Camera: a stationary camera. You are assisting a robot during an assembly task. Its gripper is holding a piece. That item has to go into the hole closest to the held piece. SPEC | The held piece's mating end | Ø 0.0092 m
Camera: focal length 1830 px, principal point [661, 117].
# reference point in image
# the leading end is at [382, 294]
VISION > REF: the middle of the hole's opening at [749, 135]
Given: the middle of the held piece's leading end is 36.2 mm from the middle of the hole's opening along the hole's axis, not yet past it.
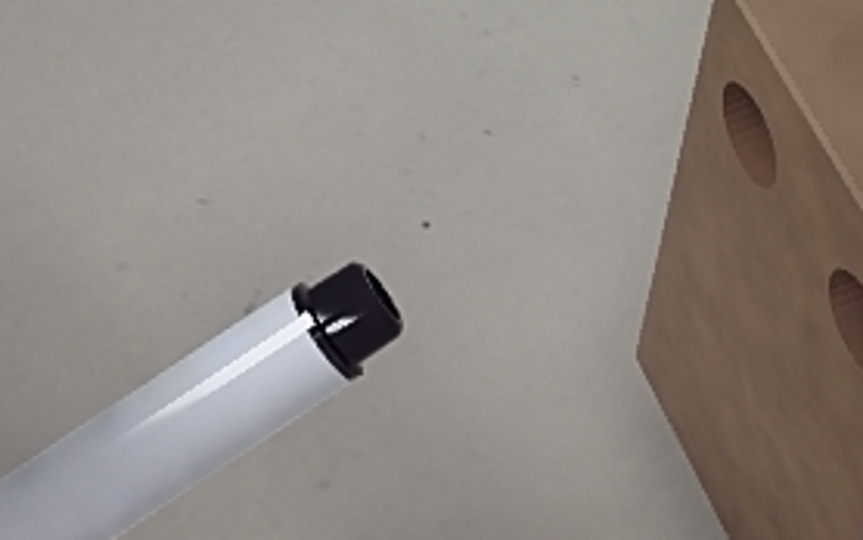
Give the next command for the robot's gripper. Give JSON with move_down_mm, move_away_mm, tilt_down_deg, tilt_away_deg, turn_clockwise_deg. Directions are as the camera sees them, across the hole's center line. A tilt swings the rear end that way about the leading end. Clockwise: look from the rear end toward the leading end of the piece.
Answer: {"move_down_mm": -1.7, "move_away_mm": 3.5, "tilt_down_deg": -13, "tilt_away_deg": -18, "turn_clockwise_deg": 0}
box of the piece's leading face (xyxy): [357, 256, 408, 332]
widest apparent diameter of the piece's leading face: 89 px
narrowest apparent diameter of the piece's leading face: 15 px
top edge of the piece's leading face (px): [358, 256]
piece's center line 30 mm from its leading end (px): [76, 496]
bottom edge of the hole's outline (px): [769, 188]
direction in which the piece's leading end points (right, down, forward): [0.83, -0.55, 0.01]
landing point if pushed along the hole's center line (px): [768, 147]
